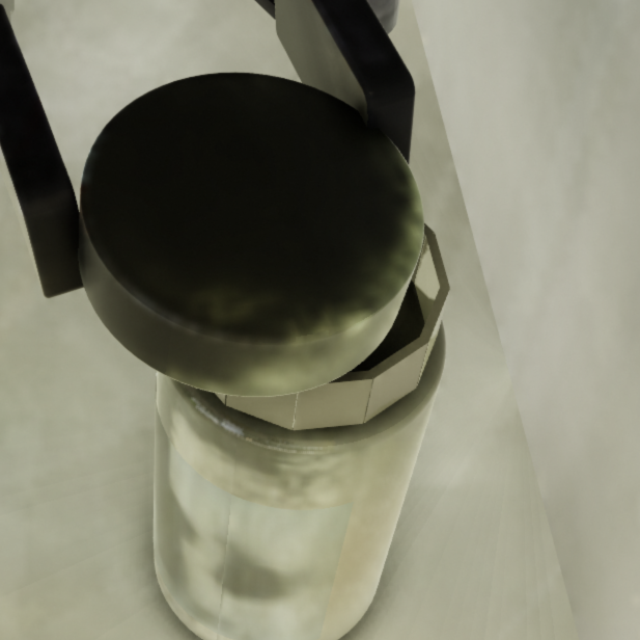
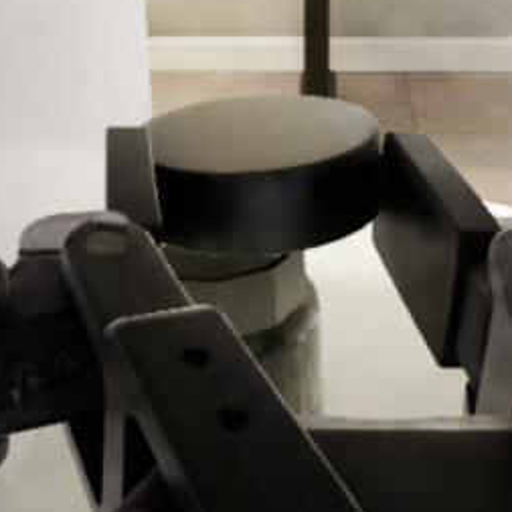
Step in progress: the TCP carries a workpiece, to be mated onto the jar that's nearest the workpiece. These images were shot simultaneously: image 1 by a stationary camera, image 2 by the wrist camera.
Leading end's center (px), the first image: [242, 260]
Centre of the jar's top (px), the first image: [313, 270]
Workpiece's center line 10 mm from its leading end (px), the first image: [252, 216]
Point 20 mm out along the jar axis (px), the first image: [326, 175]
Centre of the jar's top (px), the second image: [200, 228]
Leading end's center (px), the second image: [256, 205]
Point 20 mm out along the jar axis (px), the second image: [195, 125]
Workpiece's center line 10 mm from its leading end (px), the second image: [251, 152]
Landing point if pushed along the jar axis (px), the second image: [256, 227]
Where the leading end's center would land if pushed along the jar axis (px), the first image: [241, 280]
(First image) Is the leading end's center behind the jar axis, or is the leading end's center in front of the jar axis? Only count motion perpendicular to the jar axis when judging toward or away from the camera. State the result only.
In front
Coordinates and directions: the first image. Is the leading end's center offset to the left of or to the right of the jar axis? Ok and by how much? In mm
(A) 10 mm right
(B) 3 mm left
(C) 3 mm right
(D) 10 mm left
D
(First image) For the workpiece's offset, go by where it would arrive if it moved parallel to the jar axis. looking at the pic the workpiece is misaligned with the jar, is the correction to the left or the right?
to the right
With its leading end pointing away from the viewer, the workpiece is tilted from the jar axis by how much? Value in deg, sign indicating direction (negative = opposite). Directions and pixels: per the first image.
2
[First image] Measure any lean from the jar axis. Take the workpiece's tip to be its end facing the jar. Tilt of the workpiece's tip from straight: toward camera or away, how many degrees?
Away, 2°
